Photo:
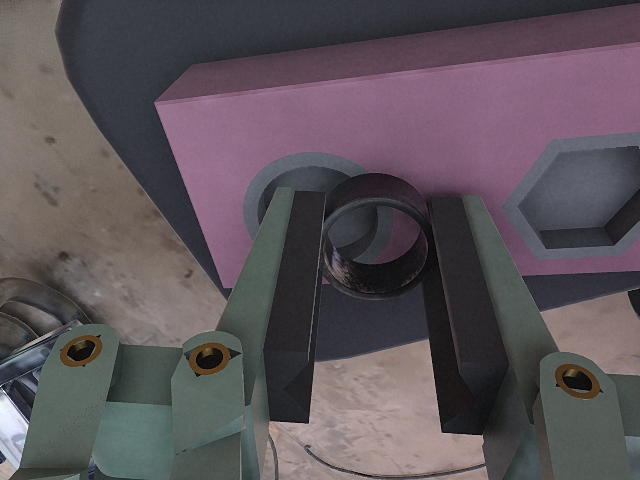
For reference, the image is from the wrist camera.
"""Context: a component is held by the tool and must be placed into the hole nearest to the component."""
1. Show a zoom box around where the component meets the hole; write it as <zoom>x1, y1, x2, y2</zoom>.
<zoom>140, 10, 530, 400</zoom>
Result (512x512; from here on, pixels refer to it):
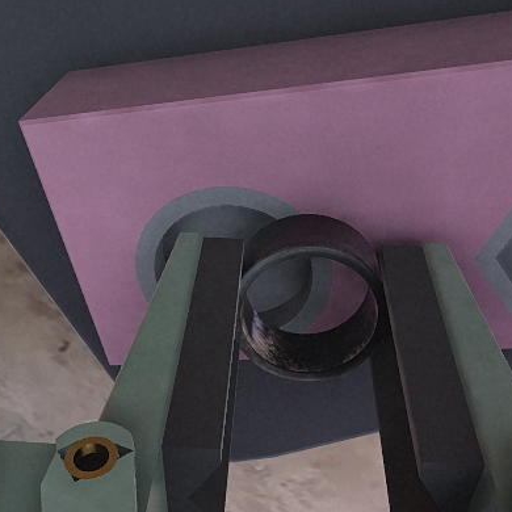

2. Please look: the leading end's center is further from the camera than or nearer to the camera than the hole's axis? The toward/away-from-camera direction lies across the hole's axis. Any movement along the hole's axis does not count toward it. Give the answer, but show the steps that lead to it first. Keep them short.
Leading end at [306, 281], hole at [232, 275]
Gap along the axis ≈ 3.1 mm
Pushed straight in, it lands at [306, 273]
Its miss has a component of 13.0 px nearer to the camera
Scale that way ≈ 3.92 px/mm
Offset = 13.0 / 3.92 = 3.3 mm
Answer: Nearer

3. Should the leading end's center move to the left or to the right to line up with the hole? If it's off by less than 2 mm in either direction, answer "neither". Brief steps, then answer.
Leading end at [306, 281], hole at [232, 275]
Gap along the axis ≈ 3.1 mm
Pushed straight in, it lands at [306, 273]
Its miss has a component of 73.1 px to the right
Scale that way ≈ 4.78 px/mm
Offset = 73.1 / 4.78 = 15.3 mm
Answer: Left

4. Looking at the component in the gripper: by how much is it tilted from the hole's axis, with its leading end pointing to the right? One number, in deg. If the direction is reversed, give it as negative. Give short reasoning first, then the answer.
Leading end at [306, 281]
10 mm back along its center line: [307, 306]
If it were straight, that would be at [304, 311]
The difference has a component of 2.3 px to the right
At about 5.27 px/mm, that's 2.3 / 5.27 = 0.4 mm
Its back end leans asin(0.4 / 10) = 2° that way, so its leading end points to the left
Answer: -2

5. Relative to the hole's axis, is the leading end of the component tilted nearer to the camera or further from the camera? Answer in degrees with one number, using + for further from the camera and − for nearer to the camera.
8

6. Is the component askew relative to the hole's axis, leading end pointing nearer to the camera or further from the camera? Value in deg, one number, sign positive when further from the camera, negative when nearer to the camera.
8

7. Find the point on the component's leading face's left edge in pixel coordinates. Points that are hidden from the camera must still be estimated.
[234, 273]

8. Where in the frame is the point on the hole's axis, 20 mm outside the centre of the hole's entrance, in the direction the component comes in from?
[219, 337]

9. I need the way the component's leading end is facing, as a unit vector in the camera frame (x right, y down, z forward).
[0.06, -0.50, 0.87]

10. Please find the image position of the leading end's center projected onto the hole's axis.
[230, 284]
